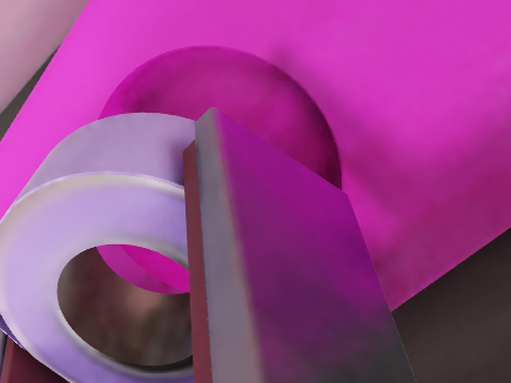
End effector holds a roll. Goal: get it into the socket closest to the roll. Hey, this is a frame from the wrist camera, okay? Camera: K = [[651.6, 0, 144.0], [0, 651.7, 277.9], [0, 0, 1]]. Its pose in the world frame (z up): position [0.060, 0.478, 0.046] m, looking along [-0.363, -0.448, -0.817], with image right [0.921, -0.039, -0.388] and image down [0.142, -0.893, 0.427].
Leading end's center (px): (150, 240)
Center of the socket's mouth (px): (198, 182)
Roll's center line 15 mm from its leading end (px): (126, 300)
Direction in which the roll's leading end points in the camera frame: [0.24, -0.62, 0.75]
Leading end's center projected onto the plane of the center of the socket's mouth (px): (193, 197)
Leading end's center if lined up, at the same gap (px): (155, 223)
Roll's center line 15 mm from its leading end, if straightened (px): (110, 280)

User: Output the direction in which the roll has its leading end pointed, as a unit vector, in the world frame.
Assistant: [-0.14, 0.21, -0.97]

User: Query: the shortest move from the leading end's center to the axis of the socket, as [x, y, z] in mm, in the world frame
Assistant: [1.0, 3.0, 0.0]

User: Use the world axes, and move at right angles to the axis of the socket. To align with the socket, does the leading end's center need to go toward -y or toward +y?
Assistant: +y

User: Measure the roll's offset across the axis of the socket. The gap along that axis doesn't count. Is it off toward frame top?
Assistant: No

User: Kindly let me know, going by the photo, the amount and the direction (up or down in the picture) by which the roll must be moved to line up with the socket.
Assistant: Up, 3.0 mm

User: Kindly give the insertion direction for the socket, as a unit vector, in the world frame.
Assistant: [0.00, 0.00, -1.00]

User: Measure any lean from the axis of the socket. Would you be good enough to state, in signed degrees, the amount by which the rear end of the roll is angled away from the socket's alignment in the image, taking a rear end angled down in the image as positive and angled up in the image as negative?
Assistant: +12°

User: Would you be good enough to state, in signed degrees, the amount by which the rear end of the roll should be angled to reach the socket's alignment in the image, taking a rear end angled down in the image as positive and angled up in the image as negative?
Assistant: -12°

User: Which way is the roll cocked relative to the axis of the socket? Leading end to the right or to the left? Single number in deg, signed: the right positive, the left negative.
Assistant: -8
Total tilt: 15°
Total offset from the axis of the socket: 3.2 mm
